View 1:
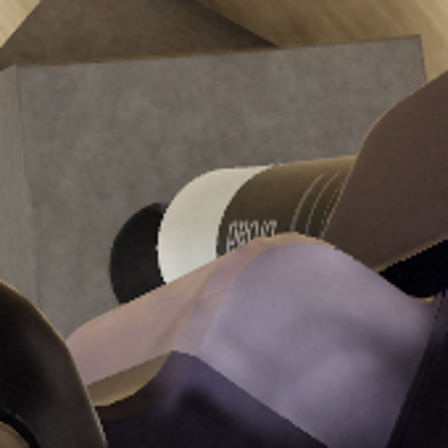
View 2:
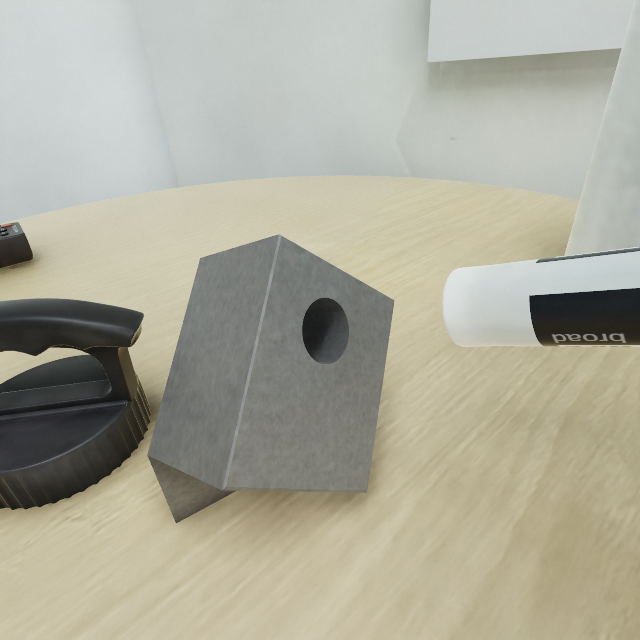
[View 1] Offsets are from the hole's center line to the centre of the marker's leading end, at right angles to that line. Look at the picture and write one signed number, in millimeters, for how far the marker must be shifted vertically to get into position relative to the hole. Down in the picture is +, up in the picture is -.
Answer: +2.8 mm
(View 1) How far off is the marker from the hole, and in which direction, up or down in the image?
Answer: 2.8 mm up
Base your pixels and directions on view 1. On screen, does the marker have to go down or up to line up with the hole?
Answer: Down
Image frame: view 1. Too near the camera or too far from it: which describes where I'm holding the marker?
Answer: Too near the camera.
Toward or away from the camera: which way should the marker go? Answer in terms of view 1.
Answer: Away from the camera
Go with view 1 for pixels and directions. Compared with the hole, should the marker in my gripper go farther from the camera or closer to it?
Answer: It should go farther from the camera.
